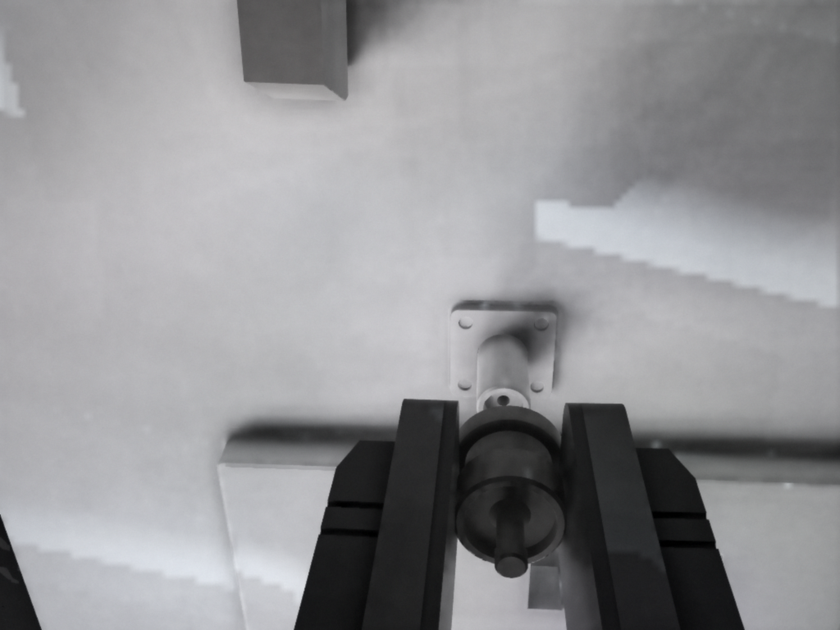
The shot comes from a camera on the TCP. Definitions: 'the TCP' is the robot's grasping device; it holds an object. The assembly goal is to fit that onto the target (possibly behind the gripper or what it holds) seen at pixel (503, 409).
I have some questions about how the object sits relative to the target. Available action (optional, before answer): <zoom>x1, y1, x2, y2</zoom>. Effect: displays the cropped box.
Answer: <zoom>260, 180, 710, 630</zoom>
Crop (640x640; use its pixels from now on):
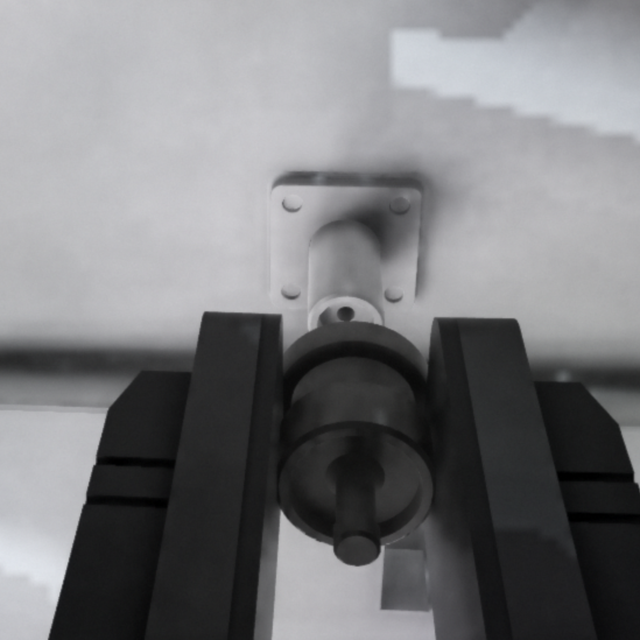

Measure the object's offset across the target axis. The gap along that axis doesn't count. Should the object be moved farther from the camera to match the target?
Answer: Yes

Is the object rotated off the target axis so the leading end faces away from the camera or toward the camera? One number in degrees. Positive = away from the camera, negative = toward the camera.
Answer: 4

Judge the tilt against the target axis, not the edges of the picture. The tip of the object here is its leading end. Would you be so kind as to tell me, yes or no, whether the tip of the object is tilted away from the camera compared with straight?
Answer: Yes

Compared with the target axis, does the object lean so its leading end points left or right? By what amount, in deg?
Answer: 0 deg

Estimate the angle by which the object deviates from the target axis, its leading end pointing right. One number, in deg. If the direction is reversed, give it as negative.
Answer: 0

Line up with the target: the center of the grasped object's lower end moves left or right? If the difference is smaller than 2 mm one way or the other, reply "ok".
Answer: ok

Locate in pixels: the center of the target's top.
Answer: (345, 326)

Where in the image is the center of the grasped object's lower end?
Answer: (352, 384)

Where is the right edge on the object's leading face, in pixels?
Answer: (431, 383)

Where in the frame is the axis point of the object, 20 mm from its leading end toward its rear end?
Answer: (356, 532)

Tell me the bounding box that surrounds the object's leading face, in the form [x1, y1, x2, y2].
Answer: [274, 318, 431, 446]

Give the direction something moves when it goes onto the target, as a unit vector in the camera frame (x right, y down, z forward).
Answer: [0.07, -0.50, 0.86]

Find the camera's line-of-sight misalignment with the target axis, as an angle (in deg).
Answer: 36 deg

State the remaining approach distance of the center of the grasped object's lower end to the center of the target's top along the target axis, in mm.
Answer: 15.0 mm

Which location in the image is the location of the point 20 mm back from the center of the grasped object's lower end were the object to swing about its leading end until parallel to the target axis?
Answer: (357, 544)

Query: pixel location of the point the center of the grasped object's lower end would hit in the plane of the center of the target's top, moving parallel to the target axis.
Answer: (349, 293)

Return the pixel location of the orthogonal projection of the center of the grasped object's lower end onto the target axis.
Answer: (348, 419)
